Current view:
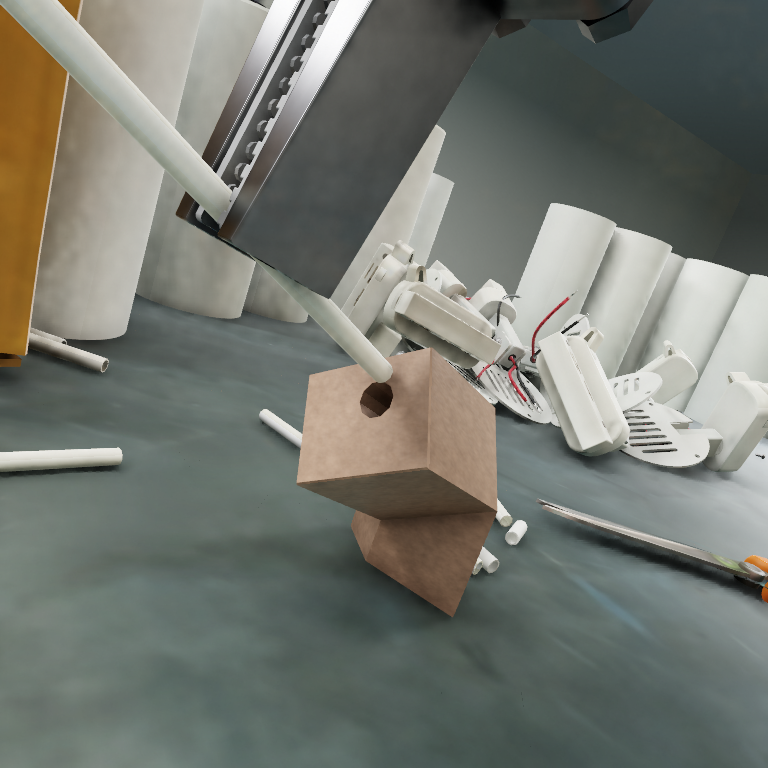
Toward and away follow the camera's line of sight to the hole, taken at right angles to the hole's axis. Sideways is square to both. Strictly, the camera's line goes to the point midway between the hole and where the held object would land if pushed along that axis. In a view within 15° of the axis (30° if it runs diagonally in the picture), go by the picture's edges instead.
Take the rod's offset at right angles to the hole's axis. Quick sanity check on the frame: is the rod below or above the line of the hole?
Above
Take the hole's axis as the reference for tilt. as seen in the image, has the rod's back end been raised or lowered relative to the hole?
it's been raised.
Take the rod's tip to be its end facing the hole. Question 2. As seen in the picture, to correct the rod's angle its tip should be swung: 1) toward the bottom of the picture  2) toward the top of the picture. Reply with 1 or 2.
2
